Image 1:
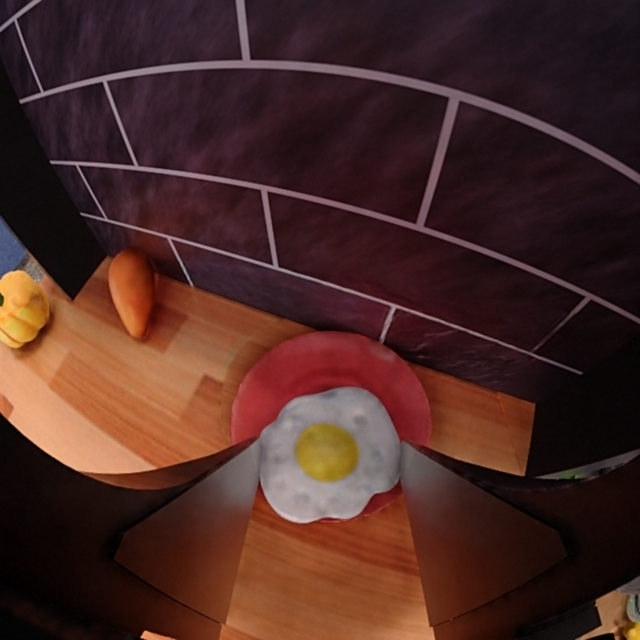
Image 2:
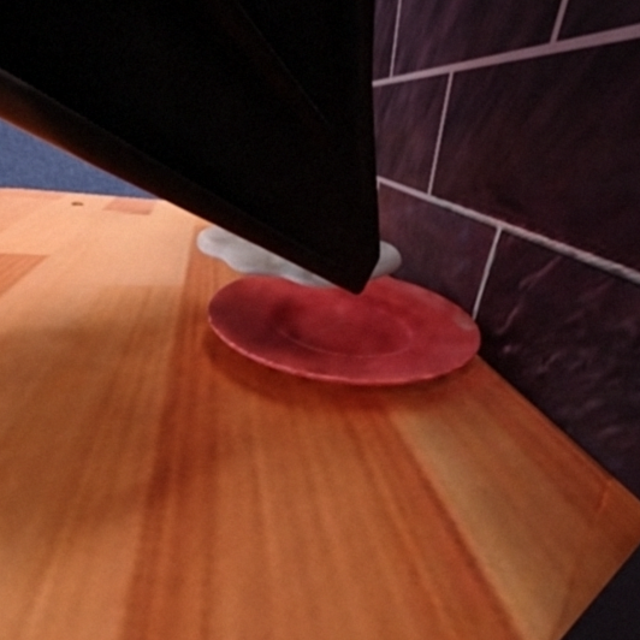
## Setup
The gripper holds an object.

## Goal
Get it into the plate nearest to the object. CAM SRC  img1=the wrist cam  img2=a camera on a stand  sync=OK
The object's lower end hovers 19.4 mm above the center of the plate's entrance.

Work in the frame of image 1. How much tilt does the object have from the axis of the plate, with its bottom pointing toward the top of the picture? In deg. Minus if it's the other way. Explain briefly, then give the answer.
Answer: Bottom at (328, 454)
10 mm back along its center line: (328, 451)
If it were straight, that would be at (328, 451)
The difference has a component of 0.3 px toward the bottom of the picture
At about 2.63 px/mm, that's 0.3 / 2.63 = 0.1 mm
Its tail end leans asin(0.1 / 10) = 1° that way, so its bottom points toward the top of the picture
So: 1
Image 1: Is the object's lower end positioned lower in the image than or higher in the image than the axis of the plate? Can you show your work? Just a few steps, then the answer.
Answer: Bottom at (328, 454), plate at (334, 421)
Gap along the axis ≈ 19.4 mm
Pushed straight in, it lands at (327, 459)
Its miss has a component of 37.9 px toward the bottom of the picture
Scale that way ≈ 2.11 px/mm
Offset = 37.9 / 2.11 = 18.0 mm
So: Lower
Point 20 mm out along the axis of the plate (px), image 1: (336, 410)
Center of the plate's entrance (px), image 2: (349, 311)
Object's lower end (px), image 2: (303, 258)
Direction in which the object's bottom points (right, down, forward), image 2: [-0.12, 0.83, 0.54]
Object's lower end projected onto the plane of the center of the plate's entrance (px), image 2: (302, 315)
